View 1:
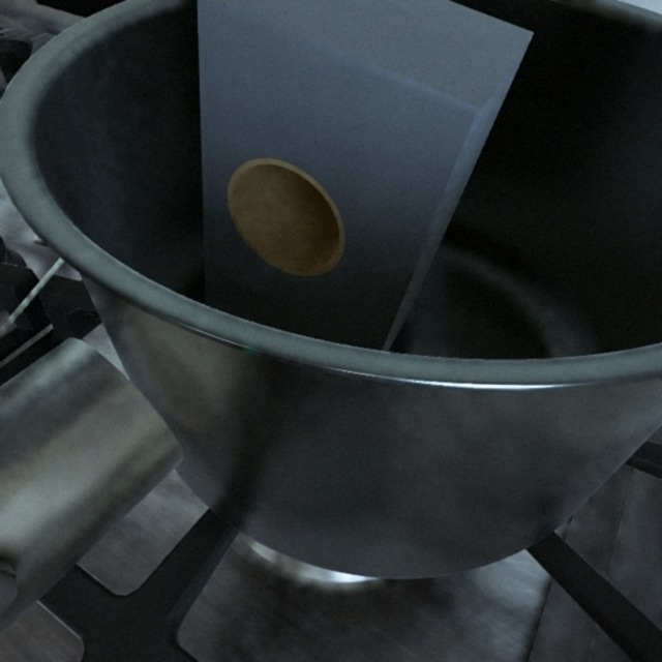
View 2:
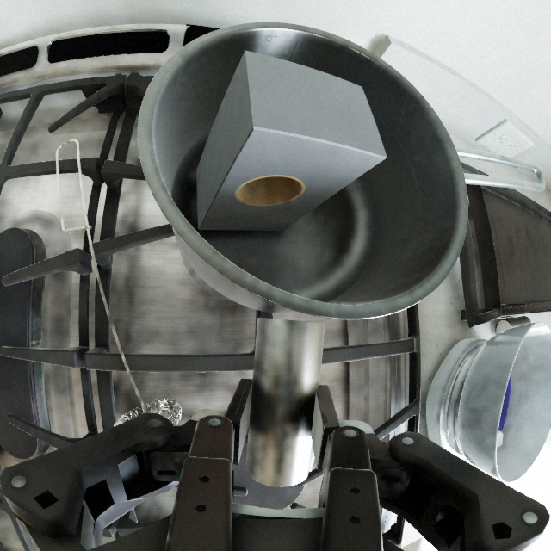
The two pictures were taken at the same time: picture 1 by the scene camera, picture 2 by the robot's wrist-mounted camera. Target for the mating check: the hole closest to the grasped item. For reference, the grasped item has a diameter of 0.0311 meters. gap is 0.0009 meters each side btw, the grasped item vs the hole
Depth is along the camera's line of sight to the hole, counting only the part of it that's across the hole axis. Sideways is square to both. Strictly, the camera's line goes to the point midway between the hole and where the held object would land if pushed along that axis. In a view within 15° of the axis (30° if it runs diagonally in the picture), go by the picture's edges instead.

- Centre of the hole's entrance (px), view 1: (284, 221)
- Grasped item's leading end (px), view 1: (126, 401)
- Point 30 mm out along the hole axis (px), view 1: (220, 290)
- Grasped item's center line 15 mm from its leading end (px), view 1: (56, 459)
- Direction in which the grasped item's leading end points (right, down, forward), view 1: [0.61, -0.60, 0.51]
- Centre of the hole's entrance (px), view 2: (270, 192)
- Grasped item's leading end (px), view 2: (291, 320)
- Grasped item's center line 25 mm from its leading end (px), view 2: (286, 373)
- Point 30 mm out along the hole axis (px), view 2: (277, 248)
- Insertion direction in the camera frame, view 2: [-0.12, -0.98, 0.15]
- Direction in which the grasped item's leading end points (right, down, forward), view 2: [0.09, -0.98, 0.16]
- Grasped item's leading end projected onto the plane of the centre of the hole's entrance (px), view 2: (275, 191)
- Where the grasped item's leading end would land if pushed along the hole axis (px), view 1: (292, 221)

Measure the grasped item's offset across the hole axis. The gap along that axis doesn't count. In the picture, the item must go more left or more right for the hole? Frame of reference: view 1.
More left

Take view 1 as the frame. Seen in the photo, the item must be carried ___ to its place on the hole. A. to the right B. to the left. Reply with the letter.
B

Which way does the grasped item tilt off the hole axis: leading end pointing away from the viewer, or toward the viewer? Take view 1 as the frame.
Toward

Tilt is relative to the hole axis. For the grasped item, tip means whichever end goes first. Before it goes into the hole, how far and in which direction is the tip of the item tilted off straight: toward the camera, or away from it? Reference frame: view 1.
9° toward the camera

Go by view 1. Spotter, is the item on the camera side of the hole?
Yes

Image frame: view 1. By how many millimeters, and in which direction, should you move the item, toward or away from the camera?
2.2 mm away from the camera
